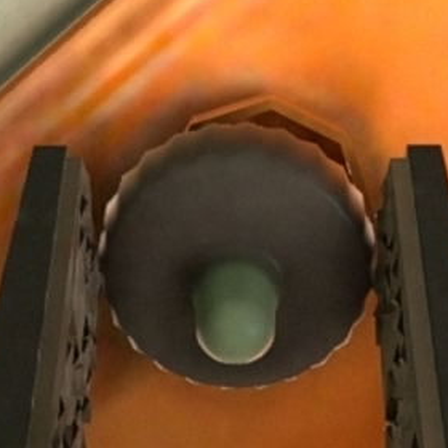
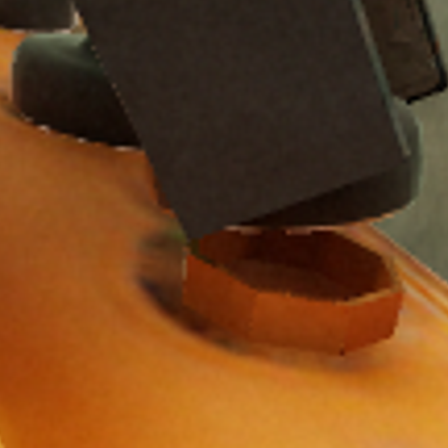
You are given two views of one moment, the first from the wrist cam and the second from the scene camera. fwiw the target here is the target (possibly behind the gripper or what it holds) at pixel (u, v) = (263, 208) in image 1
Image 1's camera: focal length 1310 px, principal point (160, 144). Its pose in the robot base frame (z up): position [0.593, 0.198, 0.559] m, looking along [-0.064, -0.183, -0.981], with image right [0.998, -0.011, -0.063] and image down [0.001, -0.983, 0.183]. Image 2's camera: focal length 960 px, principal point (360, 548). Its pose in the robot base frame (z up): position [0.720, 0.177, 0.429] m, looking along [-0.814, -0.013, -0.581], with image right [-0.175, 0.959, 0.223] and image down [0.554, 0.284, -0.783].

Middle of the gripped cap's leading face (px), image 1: (236, 242)
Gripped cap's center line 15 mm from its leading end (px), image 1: (235, 300)
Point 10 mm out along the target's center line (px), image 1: (264, 226)
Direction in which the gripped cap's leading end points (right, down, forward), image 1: [0.06, -0.40, 0.91]
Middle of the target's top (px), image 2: (296, 254)
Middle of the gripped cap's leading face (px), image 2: (287, 194)
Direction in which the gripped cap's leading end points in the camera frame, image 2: [0.00, 0.83, 0.56]
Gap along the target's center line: 6.1 mm
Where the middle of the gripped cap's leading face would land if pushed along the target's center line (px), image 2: (279, 239)
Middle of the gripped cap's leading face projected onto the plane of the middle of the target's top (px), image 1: (236, 231)
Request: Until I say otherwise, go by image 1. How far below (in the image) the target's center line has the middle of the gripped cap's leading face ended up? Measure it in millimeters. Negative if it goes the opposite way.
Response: 3.3
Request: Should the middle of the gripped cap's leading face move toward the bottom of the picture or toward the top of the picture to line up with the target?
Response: Up
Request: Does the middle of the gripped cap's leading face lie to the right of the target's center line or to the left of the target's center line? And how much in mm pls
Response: 3.6 mm left
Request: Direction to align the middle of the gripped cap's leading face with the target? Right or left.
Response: Right
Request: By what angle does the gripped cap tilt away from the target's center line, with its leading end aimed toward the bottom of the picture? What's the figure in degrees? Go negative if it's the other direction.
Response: -13
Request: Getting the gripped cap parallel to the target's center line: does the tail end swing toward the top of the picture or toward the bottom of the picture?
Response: Up
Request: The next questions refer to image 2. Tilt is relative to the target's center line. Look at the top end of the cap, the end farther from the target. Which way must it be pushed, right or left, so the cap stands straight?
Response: Right
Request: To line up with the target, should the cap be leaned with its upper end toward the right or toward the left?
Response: Its upper end should be leaned toward the right.
